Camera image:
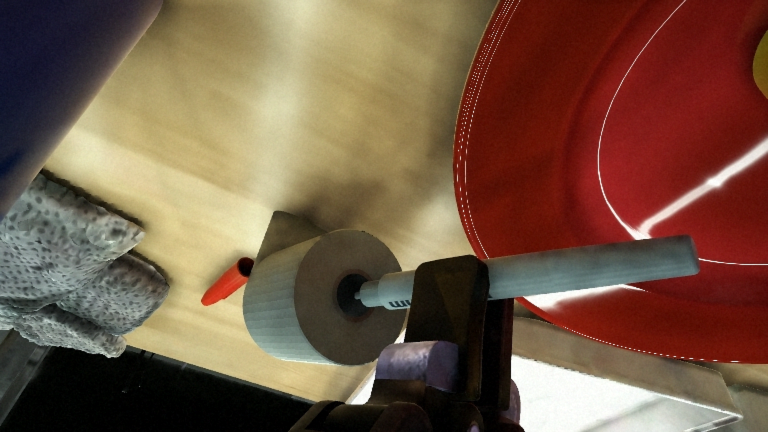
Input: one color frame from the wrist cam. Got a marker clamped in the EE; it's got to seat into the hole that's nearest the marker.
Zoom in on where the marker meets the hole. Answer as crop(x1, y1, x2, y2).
crop(300, 210, 440, 350)
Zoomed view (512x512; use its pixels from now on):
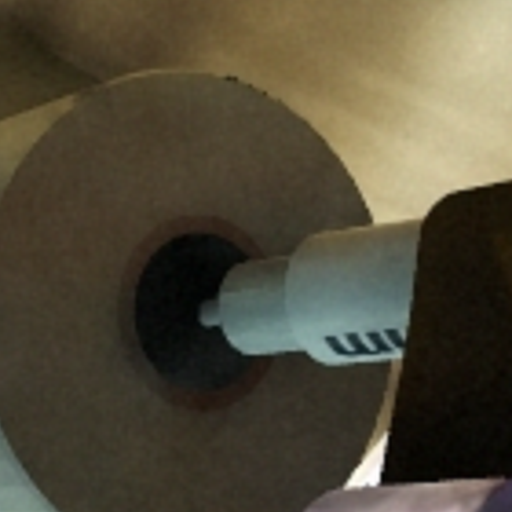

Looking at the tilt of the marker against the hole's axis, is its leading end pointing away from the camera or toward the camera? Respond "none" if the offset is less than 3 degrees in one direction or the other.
Toward

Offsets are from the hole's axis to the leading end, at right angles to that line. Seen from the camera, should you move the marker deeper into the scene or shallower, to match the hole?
Deeper

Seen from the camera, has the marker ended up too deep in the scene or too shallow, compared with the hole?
Too shallow

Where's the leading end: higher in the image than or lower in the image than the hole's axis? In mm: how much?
0 mm

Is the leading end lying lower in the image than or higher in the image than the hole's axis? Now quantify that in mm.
0 mm
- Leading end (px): (201, 314)
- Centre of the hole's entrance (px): (202, 311)
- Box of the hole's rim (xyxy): [134, 232, 267, 392]
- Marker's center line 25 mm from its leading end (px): (399, 289)
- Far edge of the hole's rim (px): (267, 302)
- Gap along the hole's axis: 1 mm
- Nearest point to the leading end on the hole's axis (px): (209, 310)
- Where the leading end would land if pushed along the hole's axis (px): (194, 315)
